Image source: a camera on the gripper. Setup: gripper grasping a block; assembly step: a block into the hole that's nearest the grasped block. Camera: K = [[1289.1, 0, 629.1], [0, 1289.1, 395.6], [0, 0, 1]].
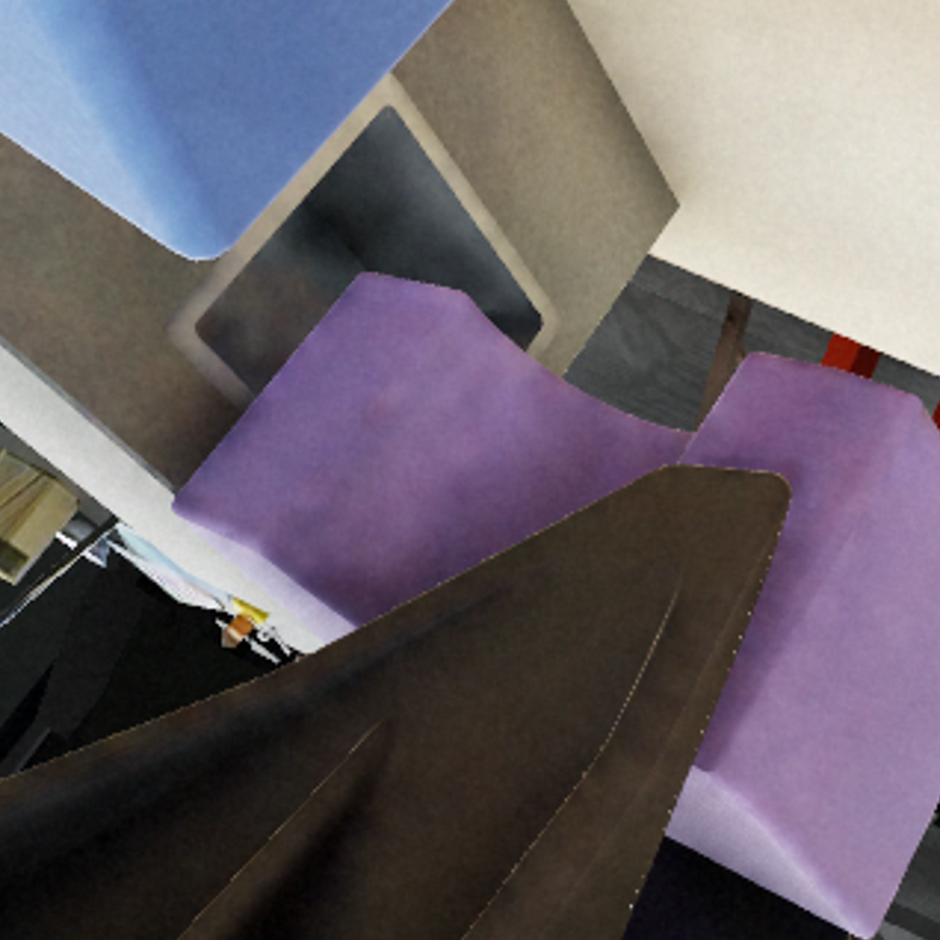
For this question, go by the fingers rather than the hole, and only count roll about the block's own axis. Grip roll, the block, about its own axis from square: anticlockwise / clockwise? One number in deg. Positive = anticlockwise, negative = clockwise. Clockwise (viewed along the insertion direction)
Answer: 0

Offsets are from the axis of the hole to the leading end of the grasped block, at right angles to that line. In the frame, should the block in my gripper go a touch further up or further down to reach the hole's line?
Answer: up

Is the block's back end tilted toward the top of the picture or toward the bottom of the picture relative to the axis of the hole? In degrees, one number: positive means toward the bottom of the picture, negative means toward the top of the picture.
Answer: 1

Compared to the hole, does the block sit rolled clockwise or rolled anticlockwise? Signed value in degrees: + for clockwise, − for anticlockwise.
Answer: 0
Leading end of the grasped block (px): (361, 479)
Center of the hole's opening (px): (391, 325)
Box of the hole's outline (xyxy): [190, 98, 546, 534]
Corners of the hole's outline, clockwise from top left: (388, 98), (546, 322), (394, 534), (190, 329)
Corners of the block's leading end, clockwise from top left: (359, 264), (515, 459), (362, 678), (161, 505)
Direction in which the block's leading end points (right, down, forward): [-0.76, -0.19, 0.63]
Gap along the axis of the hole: 3.1 mm
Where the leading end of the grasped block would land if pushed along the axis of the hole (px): (346, 474)
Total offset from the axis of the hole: 19.6 mm
